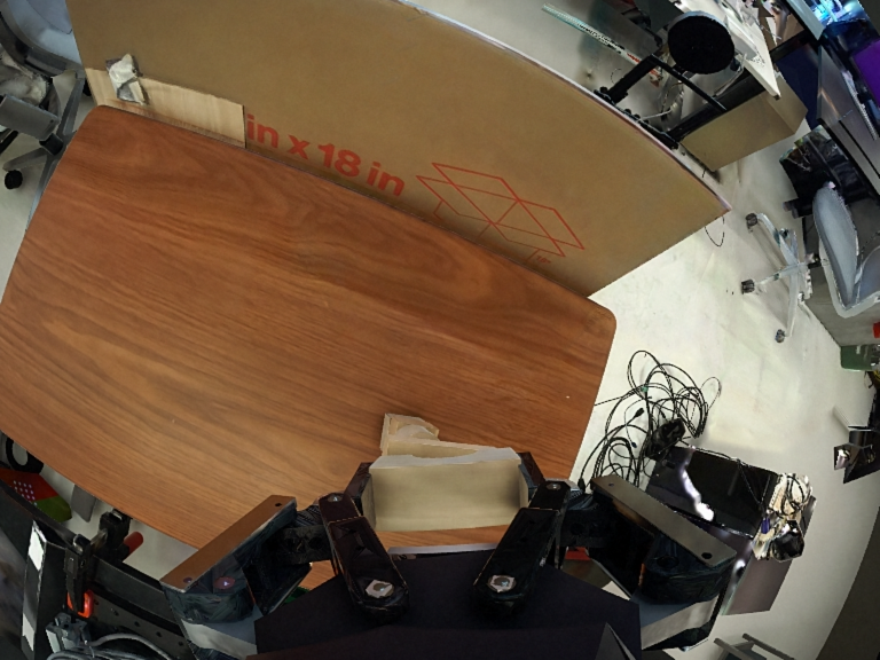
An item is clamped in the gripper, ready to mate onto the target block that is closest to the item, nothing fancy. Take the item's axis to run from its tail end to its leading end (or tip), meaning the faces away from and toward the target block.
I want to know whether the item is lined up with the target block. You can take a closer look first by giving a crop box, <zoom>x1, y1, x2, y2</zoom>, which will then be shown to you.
<zoom>300, 340, 550, 590</zoom>
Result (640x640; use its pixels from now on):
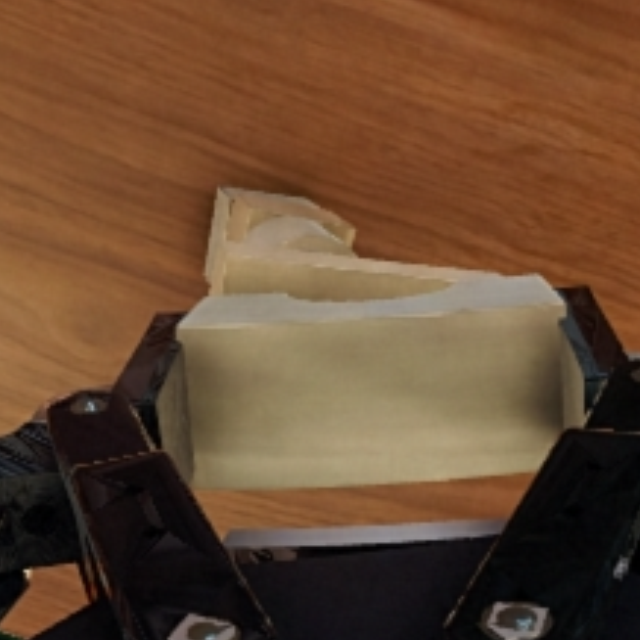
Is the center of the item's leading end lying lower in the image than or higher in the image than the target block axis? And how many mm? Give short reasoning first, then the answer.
Leading end at (376, 361), target block at (369, 343)
Gap along the axis ≈ 11.6 mm
Pushed straight on, it lands at (360, 344)
Its miss has a component of 0.3 px down in the image
Scale that way ≈ 4.87 px/mm
Offset = 0.3 / 4.87 = 0.1 mm
=> Lower, 0.1 mm
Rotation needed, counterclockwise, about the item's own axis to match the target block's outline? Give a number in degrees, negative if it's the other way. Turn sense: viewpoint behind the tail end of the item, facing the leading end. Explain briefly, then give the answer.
Across its leading end, its midline runs from (210, 368) to (543, 347)
Matched to the target block, that would run from (211, 332) to (541, 383)
So it's rolled about 13° counterclockwise
=> -13
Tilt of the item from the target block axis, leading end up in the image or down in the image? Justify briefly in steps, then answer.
Leading end at (376, 361)
20 mm back along its center line: (376, 389)
If it were straight, that would be at (409, 396)
The difference has a component of 7.8 px up in the image
At about 5.62 px/mm, that's 7.8 / 5.62 = 1.4 mm
Its tail end leans asin(1.4 / 20) = 4° that way, so its leading end points down in the image
=> Down
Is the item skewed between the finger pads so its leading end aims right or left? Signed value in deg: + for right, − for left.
0
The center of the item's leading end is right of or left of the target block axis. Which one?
Left
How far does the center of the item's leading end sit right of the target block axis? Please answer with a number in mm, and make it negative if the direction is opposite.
-1.7
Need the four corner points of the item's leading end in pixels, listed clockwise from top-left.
(204, 294), (539, 272), (547, 419), (216, 440)
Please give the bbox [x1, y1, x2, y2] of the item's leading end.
[204, 272, 547, 440]
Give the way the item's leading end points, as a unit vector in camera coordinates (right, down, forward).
[0.02, 0.14, 0.99]
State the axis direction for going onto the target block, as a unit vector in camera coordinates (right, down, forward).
[-0.25, 0.06, 0.97]
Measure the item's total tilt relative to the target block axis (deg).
16 degrees
